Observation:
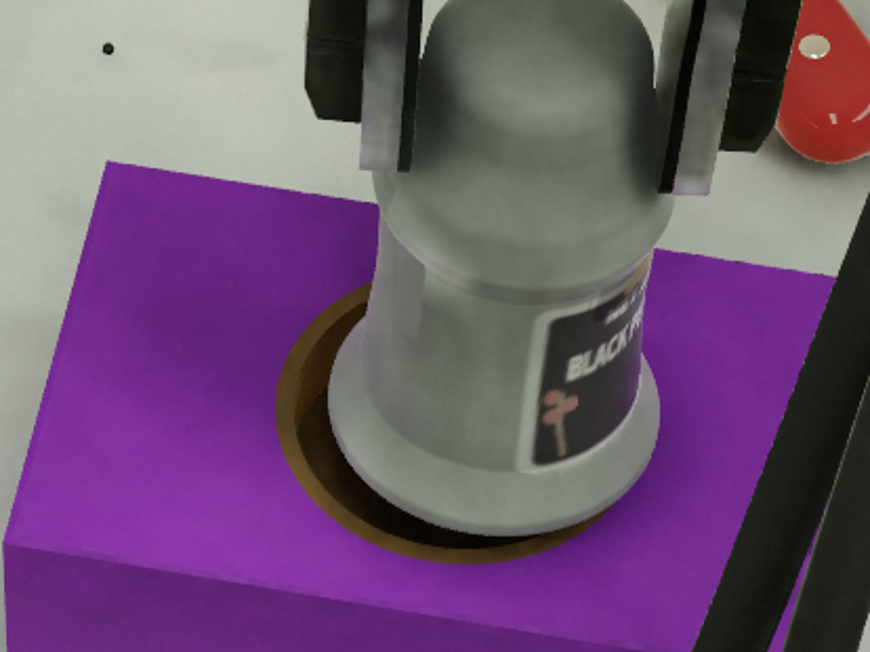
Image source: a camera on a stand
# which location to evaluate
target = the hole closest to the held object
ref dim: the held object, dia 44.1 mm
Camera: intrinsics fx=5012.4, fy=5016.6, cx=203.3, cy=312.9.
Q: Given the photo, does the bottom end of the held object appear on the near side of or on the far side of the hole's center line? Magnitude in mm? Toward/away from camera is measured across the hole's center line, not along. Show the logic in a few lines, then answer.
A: Lower end at (492, 413), hole at (460, 411)
Gap along the axis ≈ 4.9 mm
Pushed straight in, it lands at (490, 434)
Its miss has a component of 20.5 px to the near side
Scale that way ≈ 5.99 px/mm
Offset = 20.5 / 5.99 = 3.4 mm
So: near side, 3.4 mm

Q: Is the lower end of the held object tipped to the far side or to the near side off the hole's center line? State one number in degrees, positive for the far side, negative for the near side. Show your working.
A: If it were straight, the held object would be seen about 37° from end-on
It's seen about 42° from end-on
Its tail end leans 42 - 37 = 5° to the far side, so its lower end points to the near side
So: -5

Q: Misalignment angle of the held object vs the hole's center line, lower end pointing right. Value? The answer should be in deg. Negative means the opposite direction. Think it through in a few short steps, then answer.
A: Lower end at (492, 413)
50 mm back along its center line: (527, 151)
If it were straight, that would be at (514, 175)
The difference has a component of 11.0 px right
At about 7.98 px/mm, that's 11.0 / 7.98 = 1.4 mm
Its tail end leans asin(1.4 / 50) = 2° that way, so its lower end points left
So: -2

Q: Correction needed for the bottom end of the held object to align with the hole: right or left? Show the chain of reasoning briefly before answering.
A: Lower end at (492, 413), hole at (460, 411)
Gap along the axis ≈ 4.9 mm
Pushed straight in, it lands at (490, 434)
Its miss has a component of 31.7 px right
Scale that way ≈ 7.46 px/mm
Offset = 31.7 / 7.46 = 4.2 mm
So: left
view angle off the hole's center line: 37°
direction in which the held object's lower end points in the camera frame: [-0.04, 0.67, 0.74]
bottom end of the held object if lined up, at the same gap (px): (462, 390)
